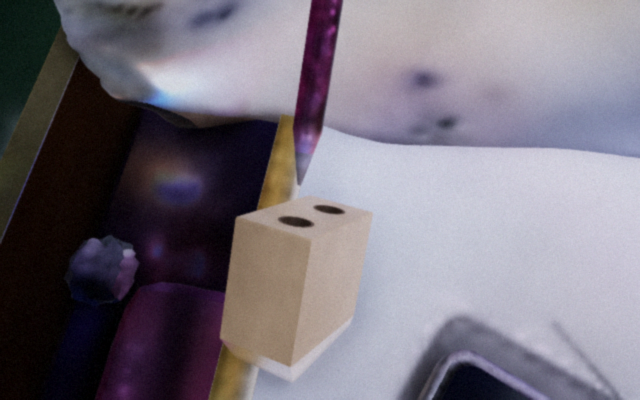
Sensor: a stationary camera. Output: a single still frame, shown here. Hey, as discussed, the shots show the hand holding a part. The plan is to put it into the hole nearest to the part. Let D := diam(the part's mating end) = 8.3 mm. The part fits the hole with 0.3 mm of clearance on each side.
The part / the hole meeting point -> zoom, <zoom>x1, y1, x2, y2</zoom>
<zoom>190, 120, 350, 280</zoom>
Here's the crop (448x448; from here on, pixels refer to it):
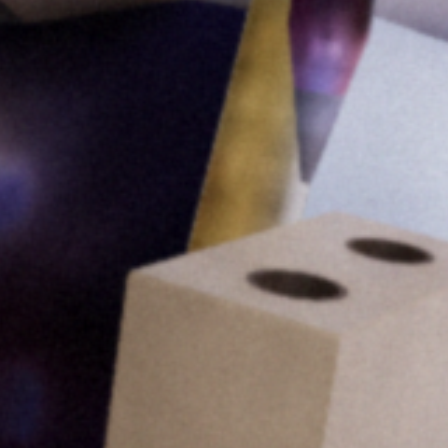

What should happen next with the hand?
Tilt the part's rear end 6.0° closer to the camera, pivoting on its leading end. Shift the part 0.8 mm right and 3.7 mm farther from the camera. Then slide it straight in.

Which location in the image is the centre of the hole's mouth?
(297, 284)

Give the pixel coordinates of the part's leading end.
(305, 182)

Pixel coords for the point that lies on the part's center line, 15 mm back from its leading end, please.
(329, 29)

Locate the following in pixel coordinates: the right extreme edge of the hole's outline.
(340, 291)

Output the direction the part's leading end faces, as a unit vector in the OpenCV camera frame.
[-0.15, 0.98, 0.13]

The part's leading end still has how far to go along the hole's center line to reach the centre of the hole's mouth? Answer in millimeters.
11.3 mm

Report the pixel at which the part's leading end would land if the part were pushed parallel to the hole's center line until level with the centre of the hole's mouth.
(288, 293)

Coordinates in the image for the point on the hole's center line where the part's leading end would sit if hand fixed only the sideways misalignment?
(314, 176)

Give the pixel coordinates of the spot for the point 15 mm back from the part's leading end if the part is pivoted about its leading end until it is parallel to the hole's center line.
(329, 30)

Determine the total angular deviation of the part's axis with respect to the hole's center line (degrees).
6.0°
